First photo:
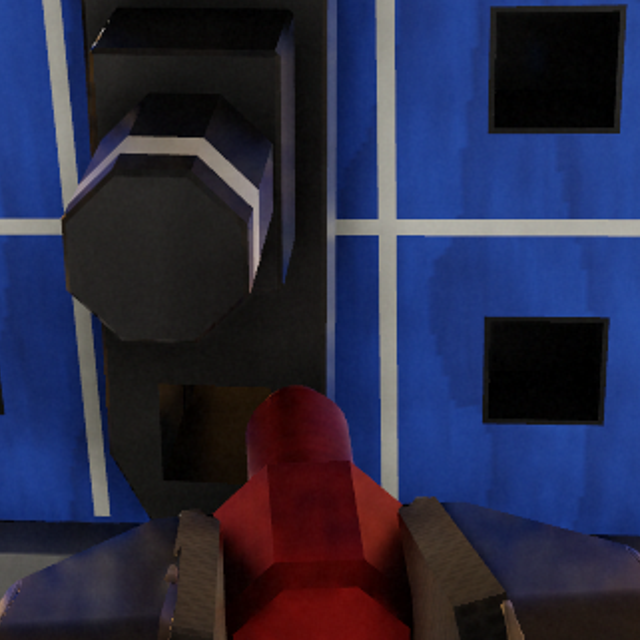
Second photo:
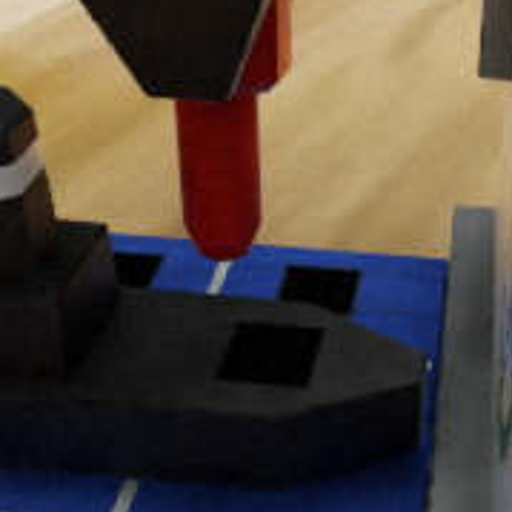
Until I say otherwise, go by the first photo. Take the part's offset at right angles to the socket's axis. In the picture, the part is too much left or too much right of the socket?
Too much right
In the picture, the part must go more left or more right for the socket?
More left
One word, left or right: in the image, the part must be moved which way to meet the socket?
left
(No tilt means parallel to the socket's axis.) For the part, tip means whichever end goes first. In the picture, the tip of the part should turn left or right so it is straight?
right
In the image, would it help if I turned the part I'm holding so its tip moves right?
Yes
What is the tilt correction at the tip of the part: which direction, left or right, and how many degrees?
Right, 8°
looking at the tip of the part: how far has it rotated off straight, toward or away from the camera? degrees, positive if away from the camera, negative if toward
+3°
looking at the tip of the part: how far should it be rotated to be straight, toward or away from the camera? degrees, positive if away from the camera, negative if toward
-3°
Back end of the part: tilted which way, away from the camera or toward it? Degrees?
Toward the camera, 3°
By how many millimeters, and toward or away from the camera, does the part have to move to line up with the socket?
6.3 mm away from the camera.
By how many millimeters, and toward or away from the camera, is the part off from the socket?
6.3 mm toward the camera.
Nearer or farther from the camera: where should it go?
farther
